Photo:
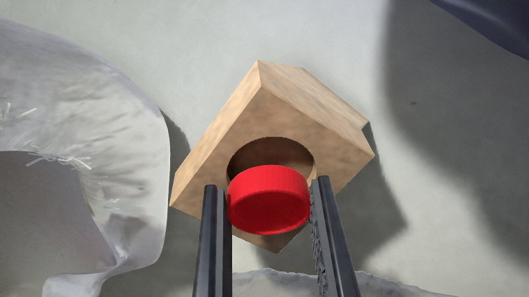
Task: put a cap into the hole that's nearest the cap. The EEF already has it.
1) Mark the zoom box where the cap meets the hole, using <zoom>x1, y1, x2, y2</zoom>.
<zoom>200, 100, 390, 290</zoom>
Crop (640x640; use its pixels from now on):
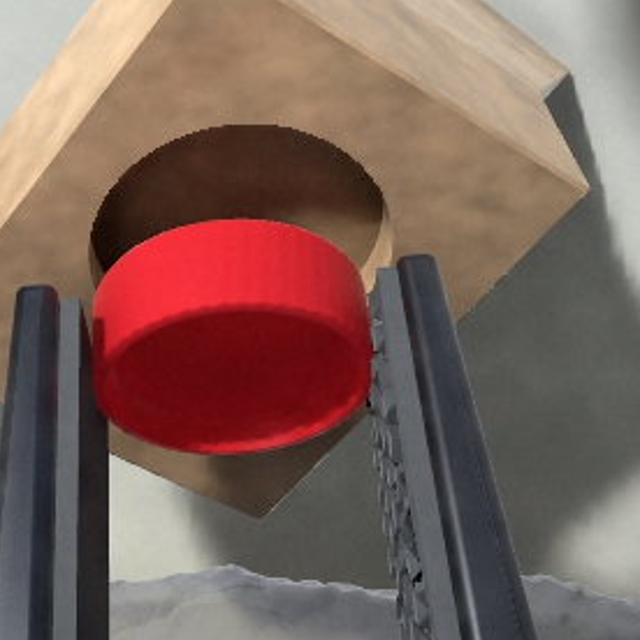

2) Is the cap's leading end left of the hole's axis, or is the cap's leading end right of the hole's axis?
Left

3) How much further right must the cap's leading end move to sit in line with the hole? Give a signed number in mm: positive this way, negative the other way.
2

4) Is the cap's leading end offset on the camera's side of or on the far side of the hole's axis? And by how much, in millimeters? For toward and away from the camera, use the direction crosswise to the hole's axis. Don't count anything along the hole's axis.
1 mm to the camera's side

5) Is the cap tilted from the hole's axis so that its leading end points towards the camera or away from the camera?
Towards
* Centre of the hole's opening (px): (241, 253)
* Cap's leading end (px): (228, 298)
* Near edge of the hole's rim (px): (224, 125)
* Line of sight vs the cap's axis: 55 degrees
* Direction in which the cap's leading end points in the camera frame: [-0.06, -0.75, 0.66]
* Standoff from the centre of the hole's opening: 9 mm
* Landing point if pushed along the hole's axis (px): (222, 251)
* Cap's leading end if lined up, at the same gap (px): (248, 300)
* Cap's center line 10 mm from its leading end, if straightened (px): (236, 357)
